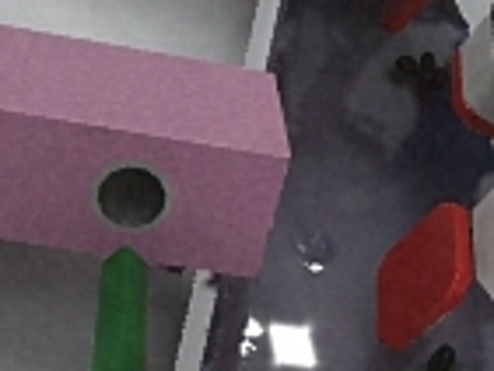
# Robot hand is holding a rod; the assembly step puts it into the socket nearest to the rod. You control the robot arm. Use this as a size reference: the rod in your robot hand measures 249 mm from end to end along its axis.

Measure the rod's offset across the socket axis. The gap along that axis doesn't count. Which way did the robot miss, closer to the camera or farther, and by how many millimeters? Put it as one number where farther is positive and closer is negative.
+3 mm
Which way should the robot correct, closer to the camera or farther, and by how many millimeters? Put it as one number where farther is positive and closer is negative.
-3 mm
